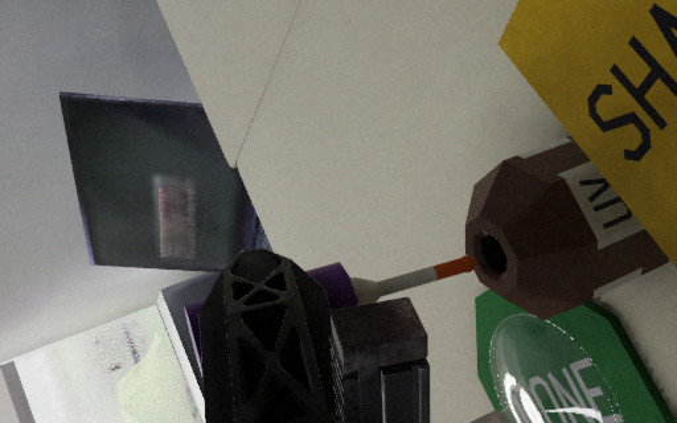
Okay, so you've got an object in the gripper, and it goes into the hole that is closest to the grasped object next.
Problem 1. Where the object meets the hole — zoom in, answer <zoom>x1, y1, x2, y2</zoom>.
<zoom>350, 130, 570, 350</zoom>
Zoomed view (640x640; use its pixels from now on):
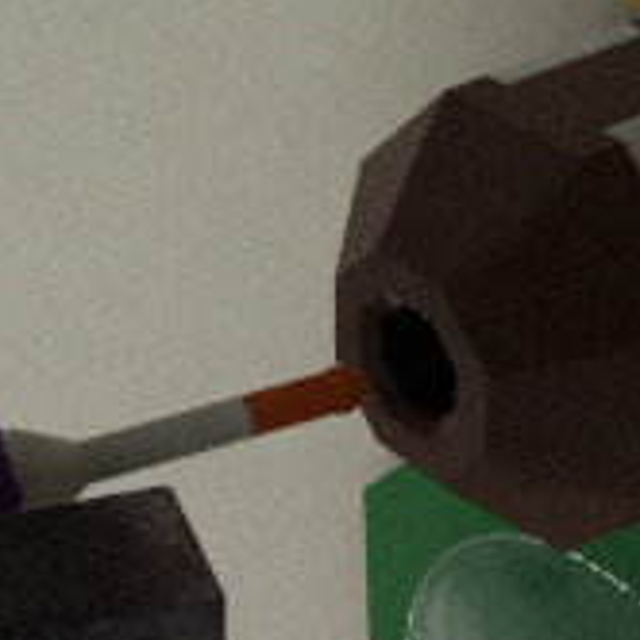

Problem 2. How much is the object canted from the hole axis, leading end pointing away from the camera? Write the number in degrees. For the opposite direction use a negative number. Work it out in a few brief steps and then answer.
If it were straight, the object would be seen about 59° from end-on
It's seen about 67° from end-on
Its tail end leans 67 - 59 = 8° farther from the camera, so its leading end points closer to the camera
Answer: -8

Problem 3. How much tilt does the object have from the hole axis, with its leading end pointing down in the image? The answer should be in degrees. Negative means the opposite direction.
6

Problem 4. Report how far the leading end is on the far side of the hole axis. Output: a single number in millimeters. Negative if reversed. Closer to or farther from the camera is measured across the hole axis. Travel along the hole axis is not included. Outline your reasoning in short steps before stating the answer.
Leading end at (361, 383), hole at (407, 366)
Gap along the axis ≈ 7.5 mm
Pushed straight in, it lands at (426, 356)
Its miss has a component of 21.9 px closer to the camera
Scale that way ≈ 5.81 px/mm
Offset = 21.9 / 5.81 = 3.8 mm
Answer: -3.8
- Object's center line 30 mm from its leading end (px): (57, 470)
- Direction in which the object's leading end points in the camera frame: [0.94, -0.24, 0.25]
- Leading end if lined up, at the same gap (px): (343, 393)
